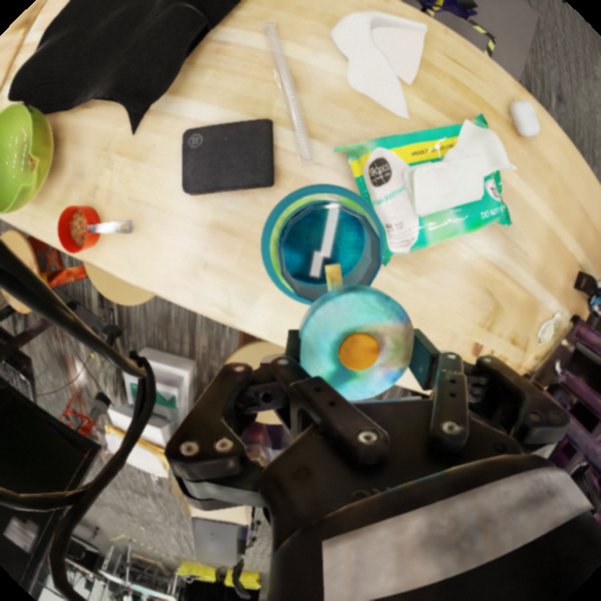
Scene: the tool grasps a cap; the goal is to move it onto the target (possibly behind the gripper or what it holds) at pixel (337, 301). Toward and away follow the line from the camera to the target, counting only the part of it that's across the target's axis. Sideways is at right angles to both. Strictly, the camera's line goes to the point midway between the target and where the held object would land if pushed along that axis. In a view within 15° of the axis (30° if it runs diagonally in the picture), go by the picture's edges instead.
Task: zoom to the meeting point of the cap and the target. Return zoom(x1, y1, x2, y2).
zoom(220, 220, 440, 440)
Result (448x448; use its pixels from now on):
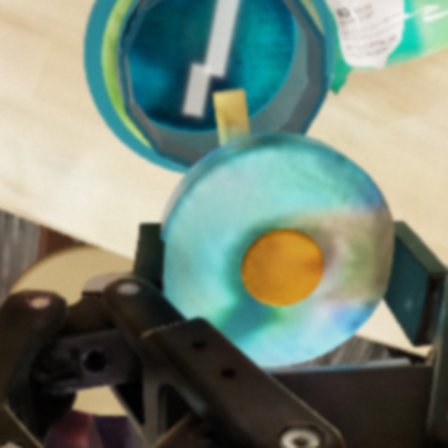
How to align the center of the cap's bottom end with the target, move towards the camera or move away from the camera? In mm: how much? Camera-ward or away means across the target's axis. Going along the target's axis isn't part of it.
25 mm towards
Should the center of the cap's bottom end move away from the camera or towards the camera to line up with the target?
Towards
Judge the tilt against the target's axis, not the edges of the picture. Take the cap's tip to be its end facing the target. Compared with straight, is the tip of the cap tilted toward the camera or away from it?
The tip is tilted 7° away from the camera.
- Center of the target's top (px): (239, 166)
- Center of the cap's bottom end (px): (272, 244)
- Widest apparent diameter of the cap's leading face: 226 px
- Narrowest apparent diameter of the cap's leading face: 207 px
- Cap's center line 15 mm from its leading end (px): (281, 263)
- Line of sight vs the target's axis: 22°
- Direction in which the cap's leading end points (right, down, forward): [0.01, -0.21, 0.98]
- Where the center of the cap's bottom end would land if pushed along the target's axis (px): (268, 235)
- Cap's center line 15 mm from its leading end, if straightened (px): (282, 269)
